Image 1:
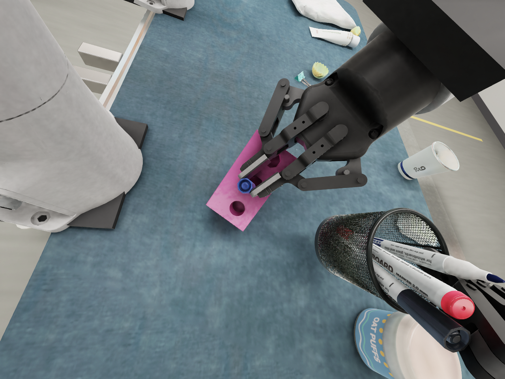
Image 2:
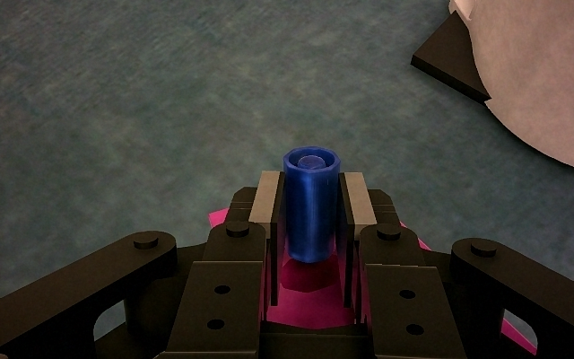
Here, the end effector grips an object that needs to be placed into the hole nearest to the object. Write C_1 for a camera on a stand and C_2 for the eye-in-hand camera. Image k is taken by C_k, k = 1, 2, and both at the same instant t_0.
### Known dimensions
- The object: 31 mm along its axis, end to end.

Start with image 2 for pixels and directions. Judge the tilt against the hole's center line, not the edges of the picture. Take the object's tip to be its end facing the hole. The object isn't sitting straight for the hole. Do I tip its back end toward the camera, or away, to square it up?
Away
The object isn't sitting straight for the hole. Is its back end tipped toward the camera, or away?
Toward
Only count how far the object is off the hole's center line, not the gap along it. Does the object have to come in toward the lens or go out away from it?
in
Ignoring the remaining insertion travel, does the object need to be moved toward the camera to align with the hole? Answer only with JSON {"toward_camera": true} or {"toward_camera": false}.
{"toward_camera": true}
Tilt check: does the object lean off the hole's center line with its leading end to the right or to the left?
Left
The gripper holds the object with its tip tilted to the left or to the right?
The tip is tilted to the left.
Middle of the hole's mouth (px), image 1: (254, 184)
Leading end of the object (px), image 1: (249, 187)
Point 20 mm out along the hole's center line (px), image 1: (252, 186)
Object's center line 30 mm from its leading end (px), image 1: (244, 185)
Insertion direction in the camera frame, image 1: [0.09, -0.12, 0.99]
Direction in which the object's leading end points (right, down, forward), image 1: [0.14, 0.07, 0.99]
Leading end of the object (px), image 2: (309, 248)
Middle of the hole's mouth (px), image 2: (311, 271)
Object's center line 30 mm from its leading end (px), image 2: (311, 161)
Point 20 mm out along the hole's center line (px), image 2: (299, 213)
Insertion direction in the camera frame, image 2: [0.19, 0.89, 0.41]
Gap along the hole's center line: 3.8 mm
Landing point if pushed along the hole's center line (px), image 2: (311, 258)
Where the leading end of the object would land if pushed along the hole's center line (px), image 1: (249, 187)
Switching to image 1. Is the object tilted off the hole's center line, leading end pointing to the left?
No
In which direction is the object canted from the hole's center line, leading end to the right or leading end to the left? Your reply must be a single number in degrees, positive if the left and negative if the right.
-3
